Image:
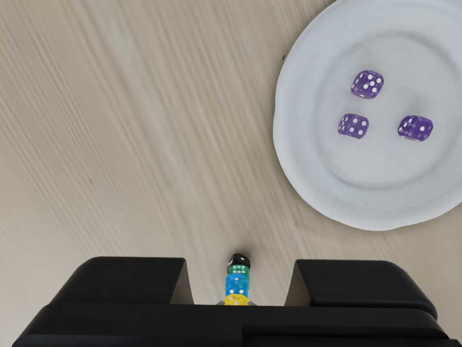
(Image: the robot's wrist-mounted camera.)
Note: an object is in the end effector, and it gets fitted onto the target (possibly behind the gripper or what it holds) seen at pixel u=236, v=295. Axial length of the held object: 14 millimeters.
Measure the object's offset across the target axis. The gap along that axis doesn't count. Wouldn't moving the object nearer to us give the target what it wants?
No
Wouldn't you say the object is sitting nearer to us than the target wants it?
Yes
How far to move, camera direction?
1.8 mm away from the camera.
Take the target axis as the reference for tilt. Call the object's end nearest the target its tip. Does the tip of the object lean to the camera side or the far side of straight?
It leans to the camera side, by 12.8°.
